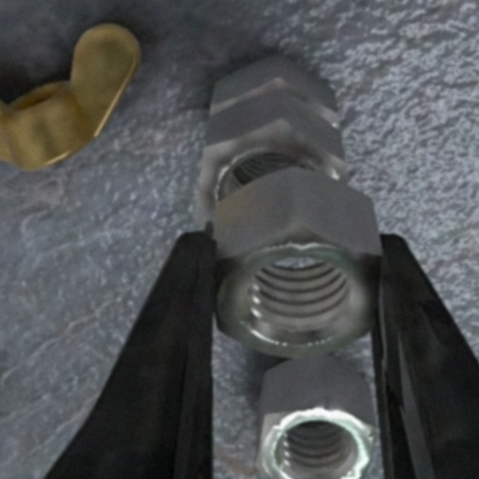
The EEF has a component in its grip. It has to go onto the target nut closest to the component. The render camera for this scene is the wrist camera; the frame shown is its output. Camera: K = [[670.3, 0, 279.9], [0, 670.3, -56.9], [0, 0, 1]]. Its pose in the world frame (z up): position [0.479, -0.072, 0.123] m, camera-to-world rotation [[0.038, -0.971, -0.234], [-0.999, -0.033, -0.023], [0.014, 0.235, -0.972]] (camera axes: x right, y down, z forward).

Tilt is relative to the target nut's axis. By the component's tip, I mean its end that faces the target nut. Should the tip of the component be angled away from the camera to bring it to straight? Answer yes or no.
yes
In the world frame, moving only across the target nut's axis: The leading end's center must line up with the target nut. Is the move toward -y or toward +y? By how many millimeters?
+y, 4.0 mm
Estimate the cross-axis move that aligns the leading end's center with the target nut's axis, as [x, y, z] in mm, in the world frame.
[1.6, 4.0, 0.0]
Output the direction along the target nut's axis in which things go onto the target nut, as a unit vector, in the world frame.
[0.00, 0.00, -1.00]
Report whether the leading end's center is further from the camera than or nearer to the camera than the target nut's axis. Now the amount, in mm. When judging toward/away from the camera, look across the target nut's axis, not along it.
Further, 1.8 mm
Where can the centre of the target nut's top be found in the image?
[269, 197]
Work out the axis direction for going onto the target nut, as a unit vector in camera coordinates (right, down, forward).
[-0.01, -0.23, 0.97]
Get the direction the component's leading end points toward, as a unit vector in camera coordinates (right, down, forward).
[-0.01, -0.41, 0.91]
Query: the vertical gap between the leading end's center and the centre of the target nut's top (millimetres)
5.4 mm
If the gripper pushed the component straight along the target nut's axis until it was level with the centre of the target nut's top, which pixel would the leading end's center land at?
[294, 206]
